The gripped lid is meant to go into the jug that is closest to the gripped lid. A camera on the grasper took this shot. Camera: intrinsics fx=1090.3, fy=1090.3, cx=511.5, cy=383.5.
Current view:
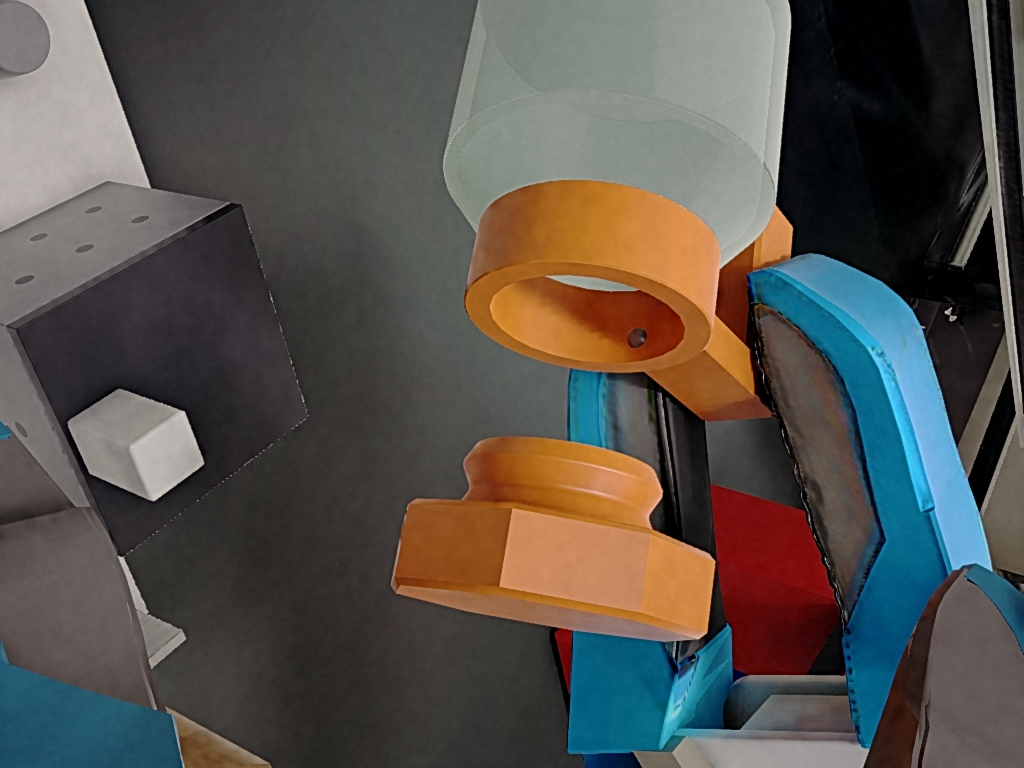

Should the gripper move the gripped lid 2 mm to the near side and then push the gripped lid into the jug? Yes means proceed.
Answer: No. That move goes the wrong way. Swing the gripped lid's tail end 6° to the near side, pivoting on its leading end. Shift the gripped lid 2 mm to the far side. Then push it straight in.

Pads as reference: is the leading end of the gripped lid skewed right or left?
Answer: Right

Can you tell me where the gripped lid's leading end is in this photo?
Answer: (565, 461)

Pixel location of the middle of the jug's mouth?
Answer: (586, 322)

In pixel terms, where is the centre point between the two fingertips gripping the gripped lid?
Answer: (541, 576)

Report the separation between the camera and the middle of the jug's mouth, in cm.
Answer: 17.5 cm

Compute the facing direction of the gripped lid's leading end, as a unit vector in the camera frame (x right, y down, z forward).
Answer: [0.17, -0.95, 0.27]

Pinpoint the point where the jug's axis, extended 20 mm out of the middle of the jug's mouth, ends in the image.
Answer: (568, 439)

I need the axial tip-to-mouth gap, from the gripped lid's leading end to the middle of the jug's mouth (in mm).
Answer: 24

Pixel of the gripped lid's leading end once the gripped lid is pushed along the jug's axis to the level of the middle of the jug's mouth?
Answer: (587, 317)
